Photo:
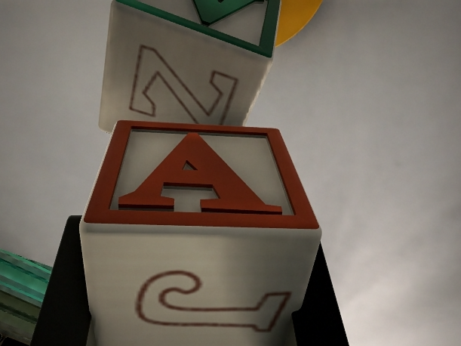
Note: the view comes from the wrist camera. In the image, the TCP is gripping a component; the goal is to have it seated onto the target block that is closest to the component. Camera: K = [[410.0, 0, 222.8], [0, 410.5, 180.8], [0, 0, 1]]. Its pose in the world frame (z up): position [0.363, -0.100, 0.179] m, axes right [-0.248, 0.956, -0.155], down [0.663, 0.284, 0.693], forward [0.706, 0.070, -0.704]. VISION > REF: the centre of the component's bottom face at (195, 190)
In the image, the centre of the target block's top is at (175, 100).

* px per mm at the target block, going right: 5.1
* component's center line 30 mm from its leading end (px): (198, 311)
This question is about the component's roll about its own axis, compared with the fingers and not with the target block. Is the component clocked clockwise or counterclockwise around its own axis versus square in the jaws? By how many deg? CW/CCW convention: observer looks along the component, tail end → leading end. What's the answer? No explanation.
clockwise, 2.2°
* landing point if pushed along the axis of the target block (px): (205, 154)
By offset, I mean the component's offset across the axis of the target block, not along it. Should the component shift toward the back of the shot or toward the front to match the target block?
Toward the front
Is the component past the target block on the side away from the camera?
Yes
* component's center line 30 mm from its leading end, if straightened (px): (154, 332)
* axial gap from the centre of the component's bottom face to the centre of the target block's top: 11 mm
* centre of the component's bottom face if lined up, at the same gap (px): (160, 134)
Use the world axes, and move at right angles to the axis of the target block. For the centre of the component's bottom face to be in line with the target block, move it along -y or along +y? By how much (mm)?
-y, 9 mm
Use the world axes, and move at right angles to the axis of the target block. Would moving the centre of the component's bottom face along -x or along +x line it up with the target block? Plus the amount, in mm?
-x, 12 mm
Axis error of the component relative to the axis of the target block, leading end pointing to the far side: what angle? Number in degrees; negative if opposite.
15.1
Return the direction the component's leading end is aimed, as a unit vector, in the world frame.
[0.25, -0.16, -0.96]
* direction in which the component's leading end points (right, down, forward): [-0.07, -0.54, 0.84]
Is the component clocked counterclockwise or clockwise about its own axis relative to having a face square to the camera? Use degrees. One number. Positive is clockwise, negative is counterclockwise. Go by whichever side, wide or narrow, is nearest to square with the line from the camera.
4.2
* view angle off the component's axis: 34.3°
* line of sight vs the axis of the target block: 36.6°
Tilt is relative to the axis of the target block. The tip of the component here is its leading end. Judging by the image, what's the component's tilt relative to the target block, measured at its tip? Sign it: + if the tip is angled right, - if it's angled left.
-8.4°
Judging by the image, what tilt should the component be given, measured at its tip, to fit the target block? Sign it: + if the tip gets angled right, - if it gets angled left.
8.4°
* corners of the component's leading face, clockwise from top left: (114, 117), (281, 126), (258, 248), (122, 245)
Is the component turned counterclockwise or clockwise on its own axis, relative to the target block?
counterclockwise
